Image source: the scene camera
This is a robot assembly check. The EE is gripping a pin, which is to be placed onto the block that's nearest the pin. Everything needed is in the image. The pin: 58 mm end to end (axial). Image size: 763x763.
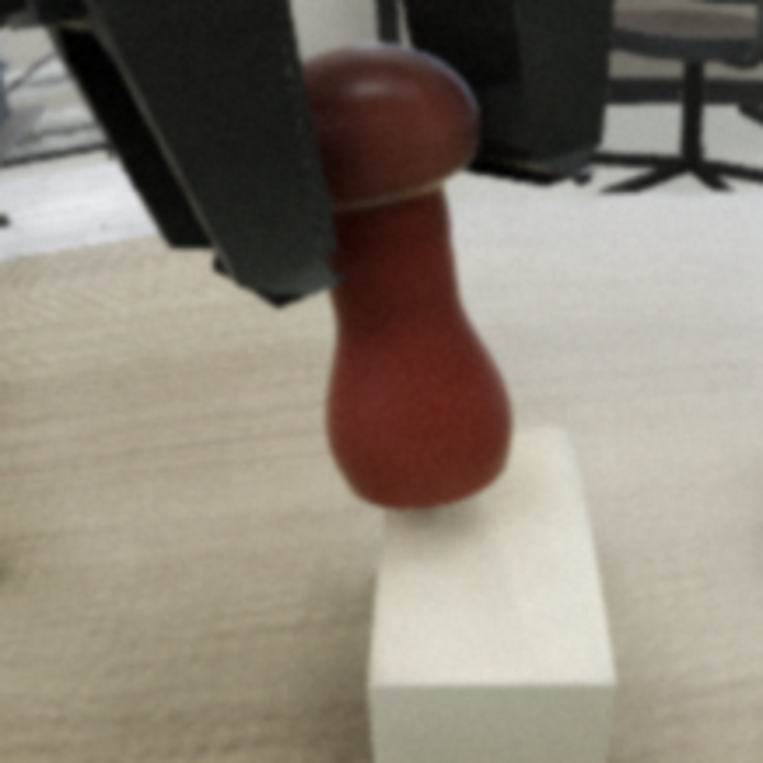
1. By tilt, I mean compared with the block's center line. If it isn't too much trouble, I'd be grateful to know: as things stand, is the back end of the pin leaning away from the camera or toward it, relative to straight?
Away
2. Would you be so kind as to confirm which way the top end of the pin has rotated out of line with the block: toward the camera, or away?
Away
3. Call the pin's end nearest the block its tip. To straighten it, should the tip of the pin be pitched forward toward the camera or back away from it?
The tip should be pitched back away from the camera.
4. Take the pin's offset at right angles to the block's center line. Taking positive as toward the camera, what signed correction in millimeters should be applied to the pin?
+5.5 mm
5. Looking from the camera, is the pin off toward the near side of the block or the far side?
Far side
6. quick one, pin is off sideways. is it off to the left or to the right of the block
to the left
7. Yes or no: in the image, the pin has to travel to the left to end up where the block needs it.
No
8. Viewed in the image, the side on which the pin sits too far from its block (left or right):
Left
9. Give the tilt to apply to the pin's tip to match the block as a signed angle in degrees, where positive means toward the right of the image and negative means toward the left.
-6.8°
